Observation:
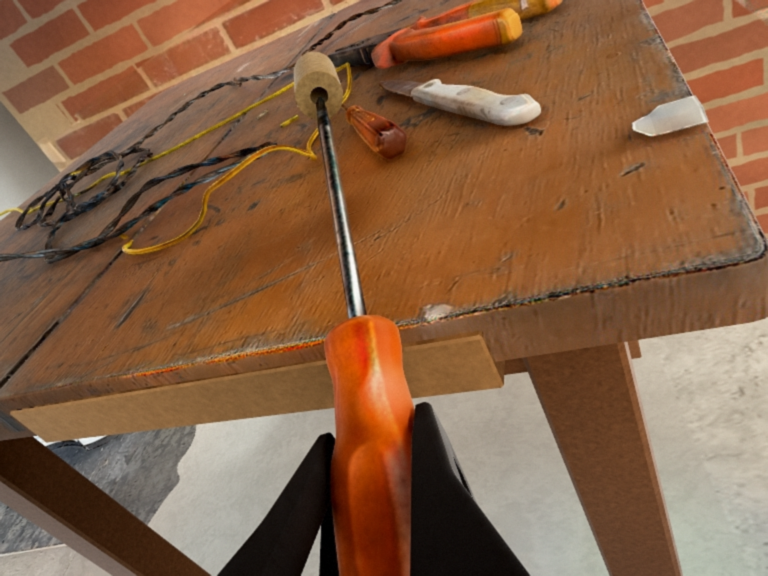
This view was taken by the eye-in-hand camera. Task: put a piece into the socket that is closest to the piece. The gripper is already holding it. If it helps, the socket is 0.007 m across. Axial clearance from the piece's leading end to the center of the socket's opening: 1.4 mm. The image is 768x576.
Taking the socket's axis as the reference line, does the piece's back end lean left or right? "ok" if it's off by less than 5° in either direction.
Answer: ok

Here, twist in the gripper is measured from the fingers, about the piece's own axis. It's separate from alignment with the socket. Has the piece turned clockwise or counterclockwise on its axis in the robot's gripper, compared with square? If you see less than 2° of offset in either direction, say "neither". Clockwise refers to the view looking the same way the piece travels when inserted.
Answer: clockwise

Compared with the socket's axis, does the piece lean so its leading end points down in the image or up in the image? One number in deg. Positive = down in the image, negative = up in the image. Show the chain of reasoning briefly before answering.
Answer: Leading end at [319, 97]
50 mm back along its center line: [336, 189]
If it were straight, that would be at [328, 137]
The difference has a component of 55.9 px down in the image
At about 2.95 px/mm, that's 55.9 / 2.95 = 18.9 mm
Its back end leans asin(18.9 / 50) = 22° that way, so its leading end points up in the image
Answer: -22
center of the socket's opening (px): [319, 96]
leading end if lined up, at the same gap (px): [319, 97]
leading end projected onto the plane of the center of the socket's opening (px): [319, 96]
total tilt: 22°
